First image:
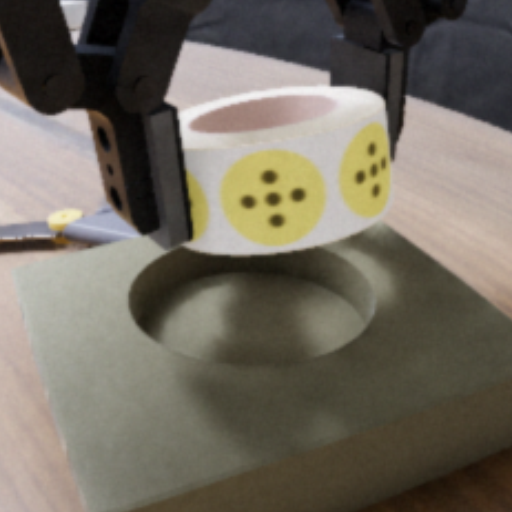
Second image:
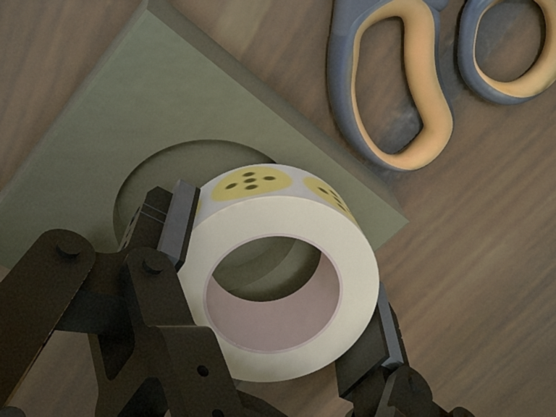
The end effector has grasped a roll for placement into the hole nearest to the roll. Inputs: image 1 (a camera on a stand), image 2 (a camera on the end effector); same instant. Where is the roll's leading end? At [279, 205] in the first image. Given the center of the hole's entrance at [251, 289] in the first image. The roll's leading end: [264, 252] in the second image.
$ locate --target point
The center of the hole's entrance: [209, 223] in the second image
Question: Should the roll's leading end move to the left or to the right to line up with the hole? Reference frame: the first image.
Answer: left

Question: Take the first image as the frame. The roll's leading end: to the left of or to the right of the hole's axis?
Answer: right

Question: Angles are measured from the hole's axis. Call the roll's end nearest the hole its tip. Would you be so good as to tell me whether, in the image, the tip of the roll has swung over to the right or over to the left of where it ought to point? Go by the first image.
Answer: It has swung 10° over to the right.

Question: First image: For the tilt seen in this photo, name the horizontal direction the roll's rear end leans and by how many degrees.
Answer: Left, 10°

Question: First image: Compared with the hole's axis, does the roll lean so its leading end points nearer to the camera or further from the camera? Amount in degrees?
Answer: 3 deg nearer

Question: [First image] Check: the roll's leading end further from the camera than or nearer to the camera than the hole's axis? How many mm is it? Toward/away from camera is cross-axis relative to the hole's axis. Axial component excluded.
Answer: 16 mm further

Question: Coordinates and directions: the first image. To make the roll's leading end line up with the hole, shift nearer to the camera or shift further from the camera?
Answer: nearer
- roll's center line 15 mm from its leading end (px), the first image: [270, 155]
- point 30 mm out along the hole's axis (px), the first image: [252, 187]
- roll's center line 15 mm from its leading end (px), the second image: [269, 274]
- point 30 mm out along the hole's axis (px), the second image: [212, 278]
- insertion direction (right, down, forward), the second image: [-0.14, -0.55, 0.82]
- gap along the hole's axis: 18 mm
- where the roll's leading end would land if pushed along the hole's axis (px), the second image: [258, 221]
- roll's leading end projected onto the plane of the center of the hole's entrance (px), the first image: [277, 261]
